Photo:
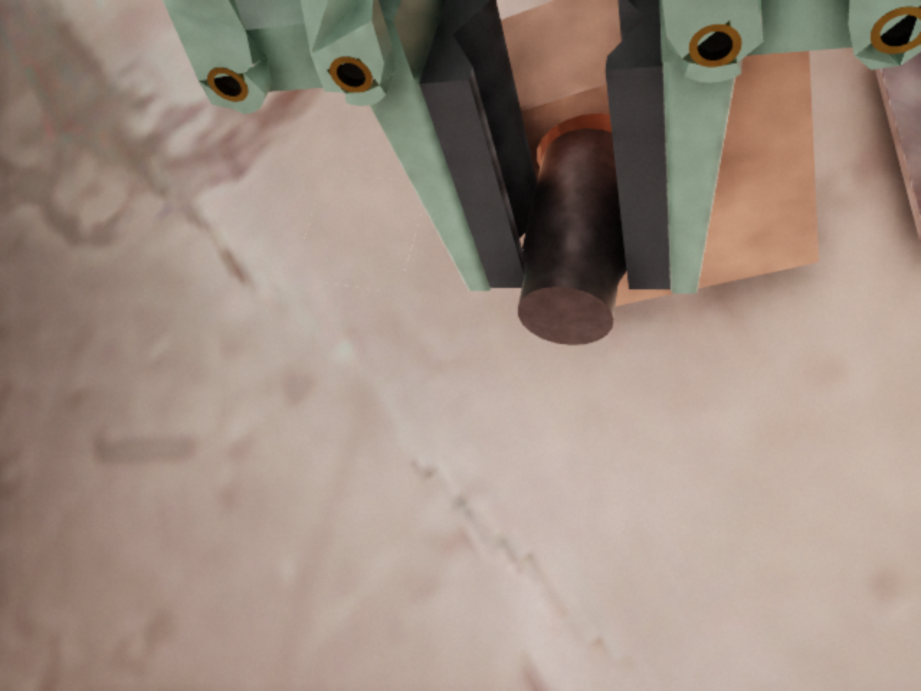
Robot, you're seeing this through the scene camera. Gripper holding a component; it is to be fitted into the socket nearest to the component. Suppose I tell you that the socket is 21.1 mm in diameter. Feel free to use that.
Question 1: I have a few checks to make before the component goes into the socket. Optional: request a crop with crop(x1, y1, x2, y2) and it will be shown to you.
crop(420, 10, 780, 370)
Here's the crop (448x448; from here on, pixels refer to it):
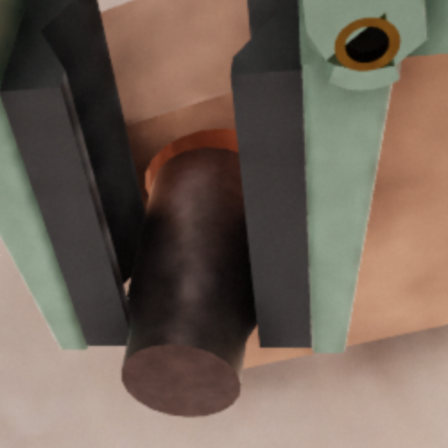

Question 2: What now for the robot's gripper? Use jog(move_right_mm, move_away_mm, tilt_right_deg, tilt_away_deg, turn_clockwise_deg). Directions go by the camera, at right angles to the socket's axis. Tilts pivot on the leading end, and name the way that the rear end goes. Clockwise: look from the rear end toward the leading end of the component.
jog(0.0, -0.6, 11, 8, 0)
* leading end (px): (212, 196)
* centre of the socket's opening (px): (210, 176)
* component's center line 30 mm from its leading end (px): (187, 338)
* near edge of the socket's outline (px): (204, 129)
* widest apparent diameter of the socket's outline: 133 px
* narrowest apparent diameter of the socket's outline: 88 px
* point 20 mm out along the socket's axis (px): (221, 275)
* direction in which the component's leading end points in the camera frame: [0.21, -0.82, 0.54]
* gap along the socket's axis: 4 mm
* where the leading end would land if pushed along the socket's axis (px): (210, 178)
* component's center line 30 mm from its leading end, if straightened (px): (230, 353)
